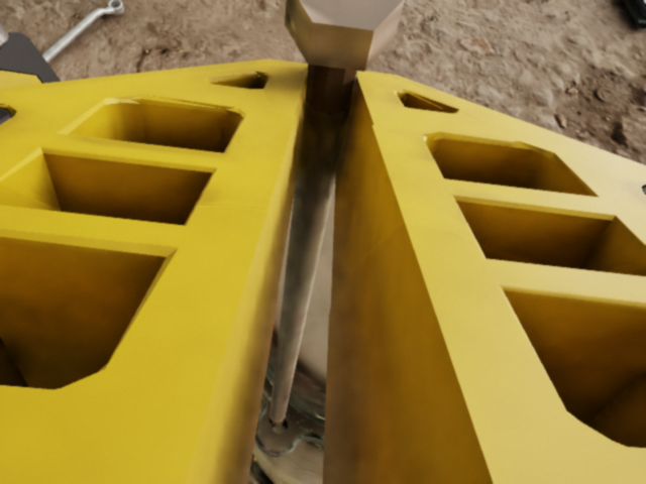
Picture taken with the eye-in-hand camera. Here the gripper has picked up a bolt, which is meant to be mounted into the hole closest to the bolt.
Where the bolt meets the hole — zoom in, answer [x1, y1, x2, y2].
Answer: [220, 370, 330, 480]
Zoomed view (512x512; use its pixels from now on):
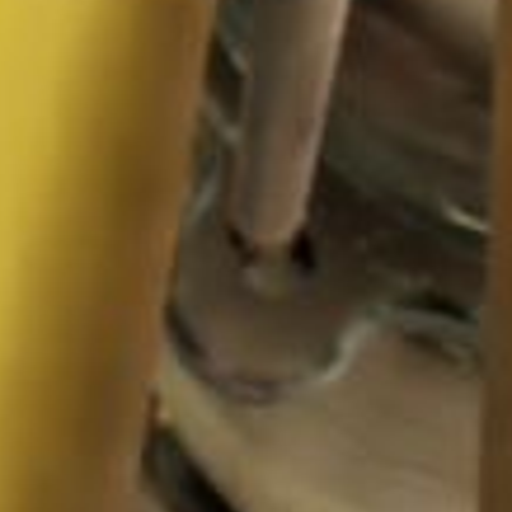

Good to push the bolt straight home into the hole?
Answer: Not yet. Tilt the bolt's top 2.5° up in the image, pivoting on its bottom. Move the bolt 1.6 mm right and 1.7 mm up in the image. Then push it straight in.

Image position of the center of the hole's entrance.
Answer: [278, 259]

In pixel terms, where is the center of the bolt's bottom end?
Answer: [263, 230]

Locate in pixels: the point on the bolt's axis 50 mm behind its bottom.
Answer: [291, 56]

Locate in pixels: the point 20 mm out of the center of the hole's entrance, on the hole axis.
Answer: [287, 193]

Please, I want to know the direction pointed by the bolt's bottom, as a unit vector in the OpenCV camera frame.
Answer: [-0.10, 0.47, 0.88]

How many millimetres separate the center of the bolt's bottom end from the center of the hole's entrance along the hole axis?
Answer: Can't tell exactly from nearly end-on: probably 5 to 30 mm. A side view would help.

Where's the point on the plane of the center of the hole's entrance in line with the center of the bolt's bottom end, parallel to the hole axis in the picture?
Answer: [257, 280]

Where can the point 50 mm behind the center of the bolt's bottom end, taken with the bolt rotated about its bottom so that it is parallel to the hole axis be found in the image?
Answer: [285, 21]

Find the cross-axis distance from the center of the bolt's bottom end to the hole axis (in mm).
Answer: 2.3 mm
